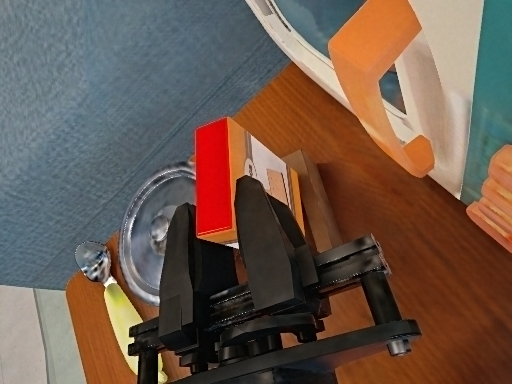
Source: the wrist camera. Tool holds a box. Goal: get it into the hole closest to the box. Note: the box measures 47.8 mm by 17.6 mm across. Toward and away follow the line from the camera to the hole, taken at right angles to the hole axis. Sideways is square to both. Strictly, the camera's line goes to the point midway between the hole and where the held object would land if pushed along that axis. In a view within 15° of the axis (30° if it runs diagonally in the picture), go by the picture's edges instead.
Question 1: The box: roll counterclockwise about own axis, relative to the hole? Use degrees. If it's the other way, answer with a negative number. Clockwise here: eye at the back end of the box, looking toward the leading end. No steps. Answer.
-9
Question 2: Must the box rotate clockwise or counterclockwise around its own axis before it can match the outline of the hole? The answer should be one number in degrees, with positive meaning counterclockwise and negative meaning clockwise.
9
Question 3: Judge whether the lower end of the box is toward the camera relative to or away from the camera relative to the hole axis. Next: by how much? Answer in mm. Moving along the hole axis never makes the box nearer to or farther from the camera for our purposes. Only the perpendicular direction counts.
toward, 2.1 mm
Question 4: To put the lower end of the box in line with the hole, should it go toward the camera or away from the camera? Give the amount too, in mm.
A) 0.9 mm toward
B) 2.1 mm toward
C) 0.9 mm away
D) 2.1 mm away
D
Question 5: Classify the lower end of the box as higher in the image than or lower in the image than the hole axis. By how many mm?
lower, 0.3 mm
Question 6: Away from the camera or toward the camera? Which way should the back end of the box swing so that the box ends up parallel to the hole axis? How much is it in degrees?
toward, 1°
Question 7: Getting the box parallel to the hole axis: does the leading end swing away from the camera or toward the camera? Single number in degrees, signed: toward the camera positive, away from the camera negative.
-1
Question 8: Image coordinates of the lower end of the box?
[288, 214]
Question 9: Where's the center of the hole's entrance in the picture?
[287, 214]
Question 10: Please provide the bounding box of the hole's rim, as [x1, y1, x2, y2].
[262, 168, 317, 262]
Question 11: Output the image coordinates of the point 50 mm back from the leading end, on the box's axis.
[242, 190]
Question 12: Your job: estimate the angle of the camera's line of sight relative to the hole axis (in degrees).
27°
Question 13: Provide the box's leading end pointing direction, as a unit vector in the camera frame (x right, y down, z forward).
[0.49, 0.27, 0.83]
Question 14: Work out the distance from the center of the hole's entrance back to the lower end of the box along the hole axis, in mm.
2.8 mm
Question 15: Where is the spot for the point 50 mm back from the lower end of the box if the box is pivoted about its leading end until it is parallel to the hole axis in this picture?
[243, 192]
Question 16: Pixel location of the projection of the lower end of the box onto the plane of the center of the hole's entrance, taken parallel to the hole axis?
[290, 215]
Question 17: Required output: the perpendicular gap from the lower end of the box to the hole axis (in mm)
2.2 mm
